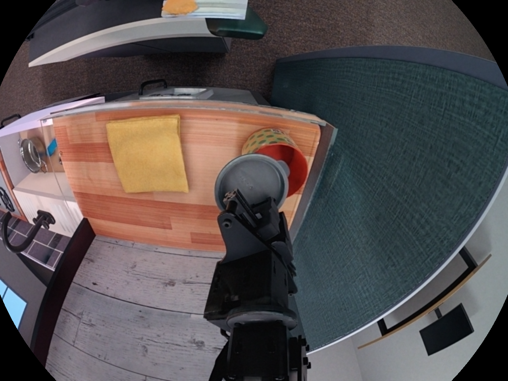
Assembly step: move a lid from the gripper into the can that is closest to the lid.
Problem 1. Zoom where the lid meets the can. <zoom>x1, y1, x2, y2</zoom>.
<zoom>170, 70, 380, 280</zoom>
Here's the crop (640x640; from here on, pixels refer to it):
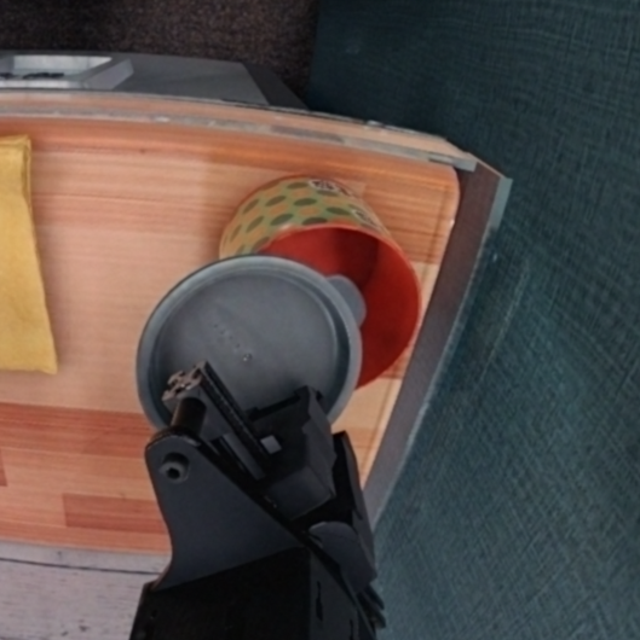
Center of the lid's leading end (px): (248, 361)
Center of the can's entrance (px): (325, 319)
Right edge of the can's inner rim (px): (419, 298)
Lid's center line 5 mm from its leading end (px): (252, 367)
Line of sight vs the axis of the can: 32.0°
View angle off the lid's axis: 26.6°
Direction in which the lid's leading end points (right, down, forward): [-0.23, -0.40, 0.89]
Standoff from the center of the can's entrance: 14.6 mm
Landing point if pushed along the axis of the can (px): (245, 334)
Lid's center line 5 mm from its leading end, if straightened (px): (249, 370)

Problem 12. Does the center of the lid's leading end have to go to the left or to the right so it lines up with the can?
Right

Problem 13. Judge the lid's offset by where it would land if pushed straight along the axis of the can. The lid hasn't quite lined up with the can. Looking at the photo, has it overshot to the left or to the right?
It has overshot to the left.

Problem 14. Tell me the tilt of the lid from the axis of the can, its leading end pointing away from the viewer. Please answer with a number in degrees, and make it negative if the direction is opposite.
8.3

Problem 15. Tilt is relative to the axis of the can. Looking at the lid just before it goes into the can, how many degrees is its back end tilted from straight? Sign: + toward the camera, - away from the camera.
+8.3°

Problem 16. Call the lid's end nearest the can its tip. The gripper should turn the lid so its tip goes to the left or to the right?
So the tip goes to the right.

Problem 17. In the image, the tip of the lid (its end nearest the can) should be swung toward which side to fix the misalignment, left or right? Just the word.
right
